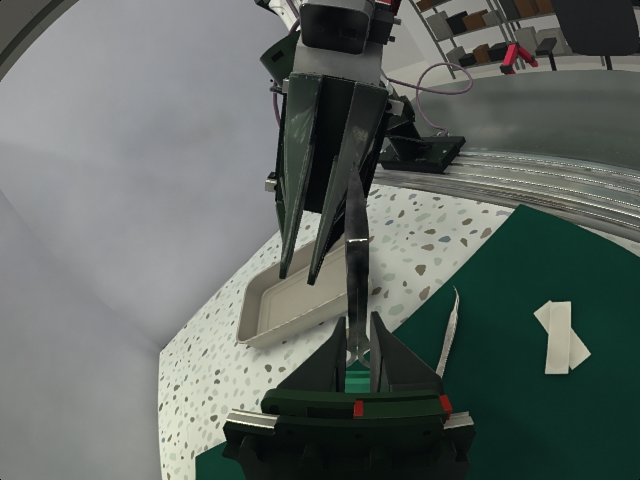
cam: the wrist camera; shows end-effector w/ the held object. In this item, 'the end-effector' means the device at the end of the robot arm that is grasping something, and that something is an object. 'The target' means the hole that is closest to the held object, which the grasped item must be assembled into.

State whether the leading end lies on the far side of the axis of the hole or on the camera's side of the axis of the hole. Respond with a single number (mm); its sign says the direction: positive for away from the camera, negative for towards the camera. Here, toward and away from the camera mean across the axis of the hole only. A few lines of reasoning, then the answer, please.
Leading end at [357, 368], hole at [373, 375]
Gap along the axis ≈ 5.3 mm
Pushed straight in, it lands at [356, 372]
Its miss has a component of 2.5 px away from the camera
Scale that way ≈ 1.04 px/mm
Offset = 2.5 / 1.04 = 2.4 mm
So: +2.4
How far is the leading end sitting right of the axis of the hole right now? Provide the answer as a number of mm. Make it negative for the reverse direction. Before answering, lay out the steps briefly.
Leading end at [357, 368], hole at [373, 375]
Gap along the axis ≈ 5.3 mm
Pushed straight in, it lands at [356, 372]
Its miss has a component of 16.8 px left
Scale that way ≈ 1.39 px/mm
Offset = 16.8 / 1.39 = 12.1 mm
So: -12.1
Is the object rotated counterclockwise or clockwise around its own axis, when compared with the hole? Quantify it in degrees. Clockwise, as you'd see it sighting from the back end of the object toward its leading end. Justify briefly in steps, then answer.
Across its leading end, its midline runs from [328, 367] to [385, 367]
Matched to the hole, that would run from [328, 368] to [385, 367]
So it's rolled about 1° clockwise
So: 1° clockwise
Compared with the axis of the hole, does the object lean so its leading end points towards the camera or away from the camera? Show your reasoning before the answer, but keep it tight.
Leading end at [357, 368]
50 mm back along its center line: [357, 316]
If it were straight, that would be at [358, 313]
The difference has a component of 2.4 px towards the camera
At about 1.02 px/mm, that's 2.4 / 1.02 = 2.4 mm
Its back end leans asin(2.4 / 50) = 3° that way, so its leading end points away from the camera
So: Away
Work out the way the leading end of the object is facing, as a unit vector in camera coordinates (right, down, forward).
[0.08, 0.90, 0.42]
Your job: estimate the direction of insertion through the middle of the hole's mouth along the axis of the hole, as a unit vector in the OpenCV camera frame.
[0.06, 0.92, 0.38]
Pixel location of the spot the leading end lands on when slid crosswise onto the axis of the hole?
[373, 371]
